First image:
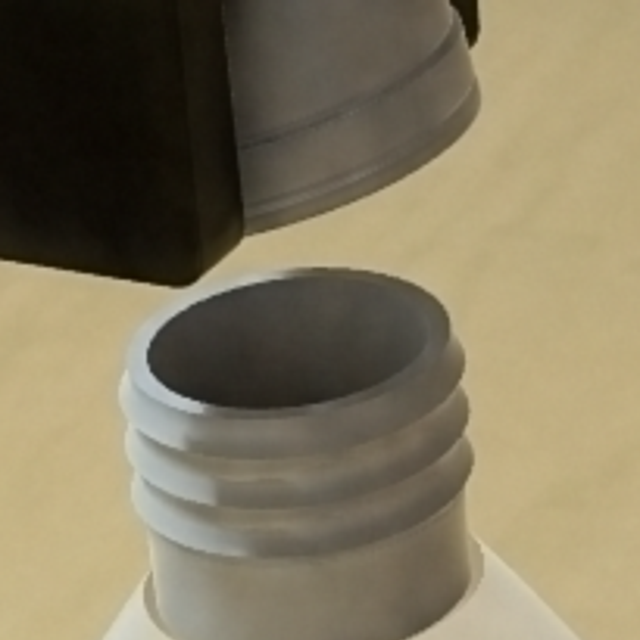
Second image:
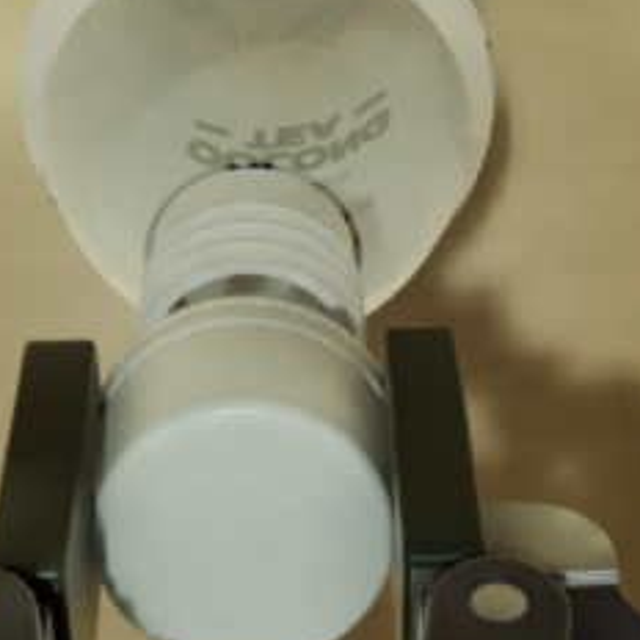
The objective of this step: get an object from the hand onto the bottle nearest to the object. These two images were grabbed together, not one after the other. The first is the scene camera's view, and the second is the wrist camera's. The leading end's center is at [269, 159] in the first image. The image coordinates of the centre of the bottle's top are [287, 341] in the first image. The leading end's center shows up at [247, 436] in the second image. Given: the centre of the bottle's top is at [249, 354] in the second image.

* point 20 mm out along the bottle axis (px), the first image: [262, 100]
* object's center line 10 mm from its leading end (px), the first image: [234, 34]
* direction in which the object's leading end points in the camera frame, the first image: [0.29, 0.84, 0.46]
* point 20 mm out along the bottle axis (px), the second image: [246, 462]
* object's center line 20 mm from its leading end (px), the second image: [243, 525]
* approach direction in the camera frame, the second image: [-0.02, -0.56, 0.83]
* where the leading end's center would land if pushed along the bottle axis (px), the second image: [249, 355]
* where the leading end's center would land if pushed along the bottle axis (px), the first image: [288, 341]
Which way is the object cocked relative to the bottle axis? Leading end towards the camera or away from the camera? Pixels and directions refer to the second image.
away
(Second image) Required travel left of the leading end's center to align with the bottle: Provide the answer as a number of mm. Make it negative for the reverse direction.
0.0
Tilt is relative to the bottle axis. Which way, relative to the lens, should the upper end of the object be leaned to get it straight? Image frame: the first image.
Toward the lens
